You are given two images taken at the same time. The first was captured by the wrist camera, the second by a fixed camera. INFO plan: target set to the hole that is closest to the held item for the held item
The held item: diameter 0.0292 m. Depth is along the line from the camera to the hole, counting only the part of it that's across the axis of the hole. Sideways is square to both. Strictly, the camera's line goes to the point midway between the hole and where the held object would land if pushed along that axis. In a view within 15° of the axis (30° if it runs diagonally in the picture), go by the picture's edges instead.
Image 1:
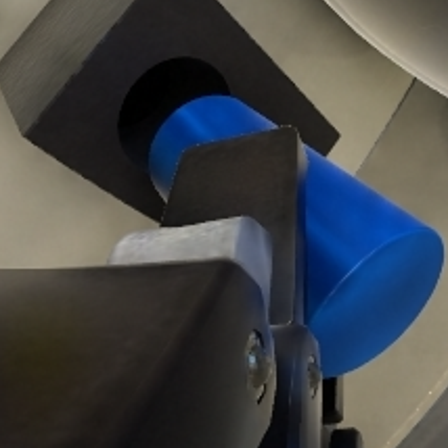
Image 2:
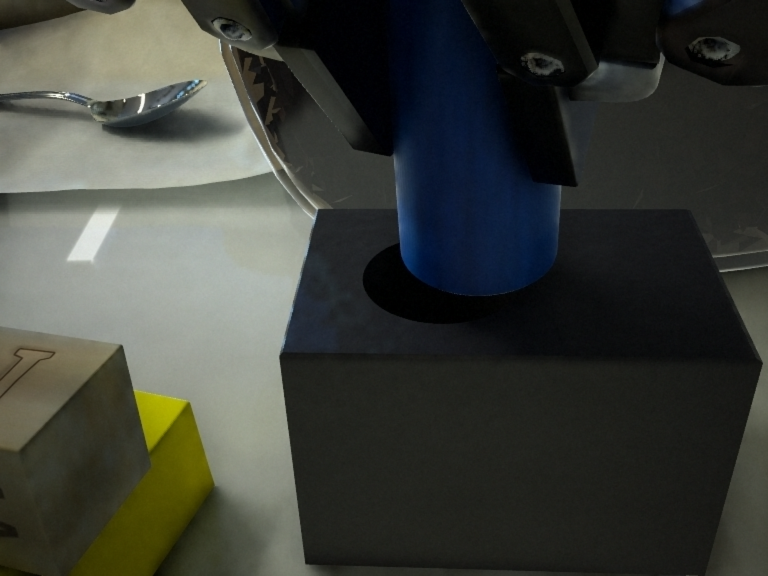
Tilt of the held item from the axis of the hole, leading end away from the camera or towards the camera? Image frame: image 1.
Away
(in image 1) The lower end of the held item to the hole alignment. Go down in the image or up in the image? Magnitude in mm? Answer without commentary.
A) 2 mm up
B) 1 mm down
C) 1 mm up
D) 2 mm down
A
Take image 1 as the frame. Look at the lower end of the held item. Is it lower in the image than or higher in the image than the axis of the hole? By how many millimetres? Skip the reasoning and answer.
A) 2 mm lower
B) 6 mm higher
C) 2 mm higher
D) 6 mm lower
A
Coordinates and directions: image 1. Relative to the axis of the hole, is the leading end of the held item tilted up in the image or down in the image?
Up
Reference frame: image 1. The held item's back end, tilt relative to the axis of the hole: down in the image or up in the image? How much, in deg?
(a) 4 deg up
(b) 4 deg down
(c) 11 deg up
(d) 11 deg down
b
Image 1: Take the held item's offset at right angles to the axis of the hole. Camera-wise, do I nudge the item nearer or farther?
nearer
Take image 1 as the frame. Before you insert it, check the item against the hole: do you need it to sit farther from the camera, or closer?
Closer
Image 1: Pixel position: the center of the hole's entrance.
(177, 118)
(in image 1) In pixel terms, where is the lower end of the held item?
(205, 152)
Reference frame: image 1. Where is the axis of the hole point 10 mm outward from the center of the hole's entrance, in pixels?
(198, 133)
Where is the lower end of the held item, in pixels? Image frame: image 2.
(478, 248)
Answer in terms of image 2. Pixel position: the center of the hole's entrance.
(441, 276)
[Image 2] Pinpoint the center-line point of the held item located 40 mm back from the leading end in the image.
(477, 44)
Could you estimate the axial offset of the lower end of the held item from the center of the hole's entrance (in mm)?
8 mm
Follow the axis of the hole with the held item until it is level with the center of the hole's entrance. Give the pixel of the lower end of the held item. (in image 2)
(476, 283)
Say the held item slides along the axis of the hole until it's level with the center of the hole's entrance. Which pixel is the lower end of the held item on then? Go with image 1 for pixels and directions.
(189, 140)
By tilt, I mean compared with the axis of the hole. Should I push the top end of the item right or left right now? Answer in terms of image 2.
Right
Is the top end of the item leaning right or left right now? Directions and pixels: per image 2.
Left
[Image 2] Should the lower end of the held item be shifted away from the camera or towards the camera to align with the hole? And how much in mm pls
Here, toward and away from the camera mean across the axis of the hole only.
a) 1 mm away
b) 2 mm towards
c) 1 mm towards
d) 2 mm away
d
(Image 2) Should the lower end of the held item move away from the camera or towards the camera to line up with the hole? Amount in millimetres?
Away, 2 mm
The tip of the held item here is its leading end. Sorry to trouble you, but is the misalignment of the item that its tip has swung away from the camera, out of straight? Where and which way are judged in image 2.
Yes
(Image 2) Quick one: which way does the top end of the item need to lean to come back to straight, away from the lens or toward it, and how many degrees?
Away from the lens, 4°
